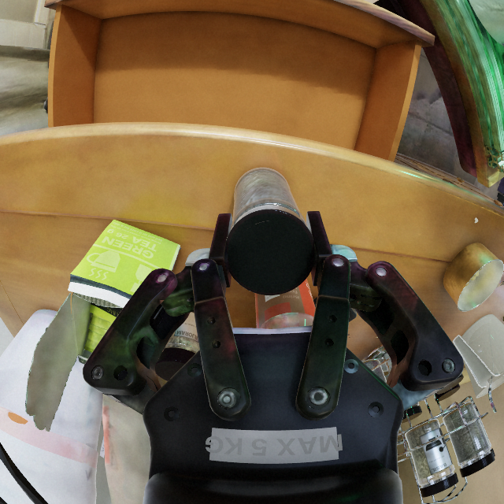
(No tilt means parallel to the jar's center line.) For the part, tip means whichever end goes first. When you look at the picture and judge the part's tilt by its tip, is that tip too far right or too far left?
The tip is too far right.
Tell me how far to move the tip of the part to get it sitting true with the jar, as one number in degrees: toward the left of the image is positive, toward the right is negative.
3°
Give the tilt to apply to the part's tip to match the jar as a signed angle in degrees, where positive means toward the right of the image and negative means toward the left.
-3°
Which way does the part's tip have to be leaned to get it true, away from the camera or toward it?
Toward
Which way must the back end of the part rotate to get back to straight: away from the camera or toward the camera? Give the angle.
Away from the camera, 16°
